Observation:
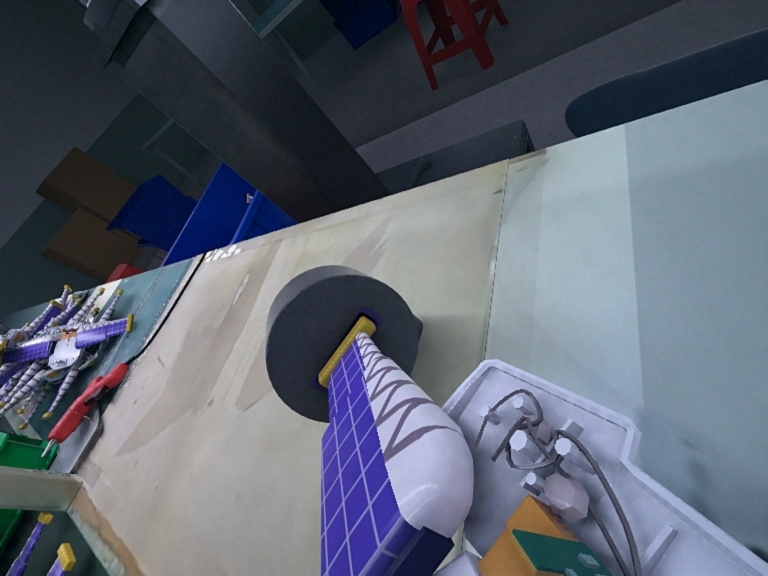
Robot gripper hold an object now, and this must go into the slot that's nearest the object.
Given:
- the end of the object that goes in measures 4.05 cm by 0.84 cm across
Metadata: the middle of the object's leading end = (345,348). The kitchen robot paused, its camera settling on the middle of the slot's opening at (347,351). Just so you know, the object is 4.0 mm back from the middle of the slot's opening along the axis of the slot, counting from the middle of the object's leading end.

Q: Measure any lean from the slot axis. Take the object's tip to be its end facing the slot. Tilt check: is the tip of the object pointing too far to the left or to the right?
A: right
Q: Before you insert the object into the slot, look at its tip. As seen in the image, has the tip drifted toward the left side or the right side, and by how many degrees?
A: The right side, 6 degrees
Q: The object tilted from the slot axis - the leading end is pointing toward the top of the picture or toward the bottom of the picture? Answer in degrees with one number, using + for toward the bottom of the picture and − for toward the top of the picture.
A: -1
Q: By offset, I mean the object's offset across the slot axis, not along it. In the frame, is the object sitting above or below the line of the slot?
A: Above
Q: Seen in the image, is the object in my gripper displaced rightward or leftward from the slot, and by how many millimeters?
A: Leftward, 1.9 mm
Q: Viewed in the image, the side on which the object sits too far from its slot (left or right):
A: Left
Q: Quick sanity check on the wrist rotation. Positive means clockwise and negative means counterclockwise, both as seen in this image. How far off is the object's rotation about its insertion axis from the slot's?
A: 2°
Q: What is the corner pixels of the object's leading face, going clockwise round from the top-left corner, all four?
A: (361,314), (374,322), (329,382), (316,375)
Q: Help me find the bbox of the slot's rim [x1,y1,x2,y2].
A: [313, 310, 380, 391]
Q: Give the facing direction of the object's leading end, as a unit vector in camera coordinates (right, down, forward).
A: [-0.22, -0.19, 0.96]
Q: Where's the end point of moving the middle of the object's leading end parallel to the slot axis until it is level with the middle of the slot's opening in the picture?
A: (344,346)
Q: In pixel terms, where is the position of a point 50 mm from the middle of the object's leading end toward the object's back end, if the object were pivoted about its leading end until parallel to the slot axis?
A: (372,390)
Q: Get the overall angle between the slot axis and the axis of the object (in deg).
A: 6°
